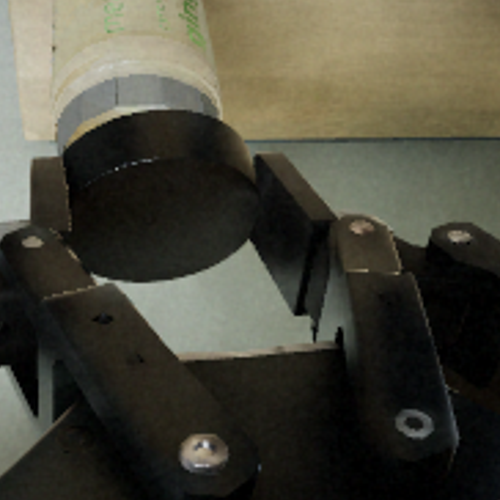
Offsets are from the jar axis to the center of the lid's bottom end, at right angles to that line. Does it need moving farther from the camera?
Yes.
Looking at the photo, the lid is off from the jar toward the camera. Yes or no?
Yes
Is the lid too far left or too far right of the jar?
right
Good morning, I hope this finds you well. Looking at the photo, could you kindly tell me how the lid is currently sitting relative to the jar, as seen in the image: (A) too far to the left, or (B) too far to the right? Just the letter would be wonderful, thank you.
B
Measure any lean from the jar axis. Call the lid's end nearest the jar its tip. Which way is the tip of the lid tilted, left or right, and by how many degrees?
Left, 4.2 degrees
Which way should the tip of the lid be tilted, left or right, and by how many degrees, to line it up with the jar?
Right, 4.2 degrees
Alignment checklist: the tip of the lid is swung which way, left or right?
left
